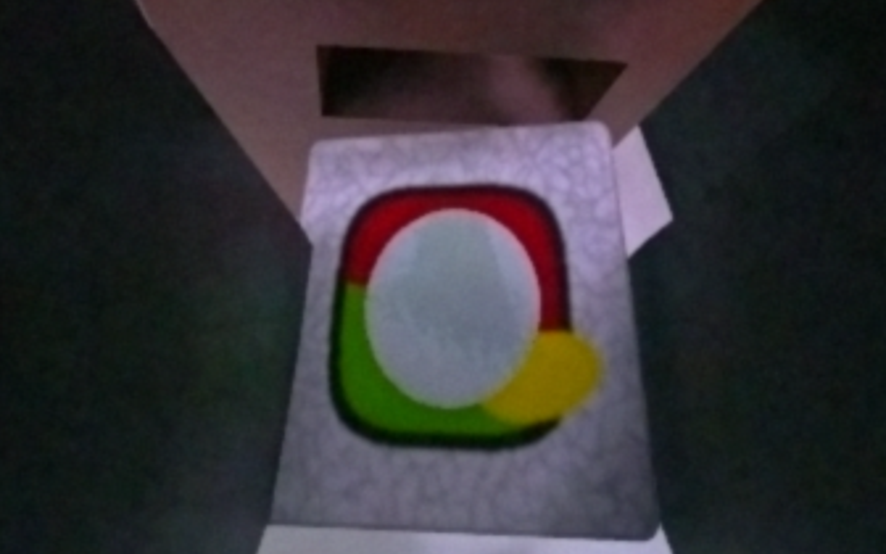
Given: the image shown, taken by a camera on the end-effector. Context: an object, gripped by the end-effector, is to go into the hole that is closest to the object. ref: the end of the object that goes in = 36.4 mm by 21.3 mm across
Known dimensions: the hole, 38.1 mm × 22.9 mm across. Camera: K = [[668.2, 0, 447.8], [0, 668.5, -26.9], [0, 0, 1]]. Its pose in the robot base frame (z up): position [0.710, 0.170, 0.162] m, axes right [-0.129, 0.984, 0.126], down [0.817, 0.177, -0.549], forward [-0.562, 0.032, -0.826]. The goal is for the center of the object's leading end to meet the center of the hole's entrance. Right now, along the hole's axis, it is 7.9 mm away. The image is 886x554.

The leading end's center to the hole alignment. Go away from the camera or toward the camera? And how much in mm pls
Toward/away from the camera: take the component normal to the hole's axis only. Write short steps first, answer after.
Leading end at (468, 158), hole at (463, 92)
Gap along the axis ≈ 7.9 mm
Pushed straight in, it lands at (467, 102)
Its miss has a component of 10.3 px away from the camera
Scale that way ≈ 2.94 px/mm
Offset = 10.3 / 2.94 = 3.5 mm
=> toward, 3.5 mm

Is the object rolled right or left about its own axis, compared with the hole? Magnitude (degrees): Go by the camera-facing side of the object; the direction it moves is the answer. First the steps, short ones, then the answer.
Across its leading end, its midline runs from (338, 166) to (608, 149)
Matched to the hole, that would run from (330, 151) to (601, 165)
So it's rolled about 19° left
=> left, 19°

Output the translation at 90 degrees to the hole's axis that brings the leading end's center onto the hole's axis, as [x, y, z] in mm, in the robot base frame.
[0.2, -1.1, 3.4]

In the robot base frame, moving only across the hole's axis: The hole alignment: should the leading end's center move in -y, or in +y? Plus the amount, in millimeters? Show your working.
Move right ≈ -0.6 mm, along [-0.13, 0.98, 0.15]
Move away from the camera ≈ -3.5 mm, along [-0.02, 0.15, -0.99]
y: -0.6 × 0.98 + -3.5 × 0.15 = -1.1 mm
=> -y, 1.1 mm

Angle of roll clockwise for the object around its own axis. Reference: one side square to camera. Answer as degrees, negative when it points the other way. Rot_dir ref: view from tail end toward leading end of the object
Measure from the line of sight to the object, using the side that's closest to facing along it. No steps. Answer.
-10

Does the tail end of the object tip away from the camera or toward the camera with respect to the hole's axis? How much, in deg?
toward, 1°

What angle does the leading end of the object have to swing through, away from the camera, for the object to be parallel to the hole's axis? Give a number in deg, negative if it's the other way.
-1

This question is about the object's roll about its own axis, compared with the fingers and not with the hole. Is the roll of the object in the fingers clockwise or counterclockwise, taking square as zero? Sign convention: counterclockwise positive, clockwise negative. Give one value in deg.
13

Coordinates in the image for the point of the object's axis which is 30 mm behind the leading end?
(471, 436)

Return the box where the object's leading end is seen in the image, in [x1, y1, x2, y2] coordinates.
[309, 117, 610, 189]

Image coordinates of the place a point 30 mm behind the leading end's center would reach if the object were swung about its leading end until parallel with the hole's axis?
(473, 436)
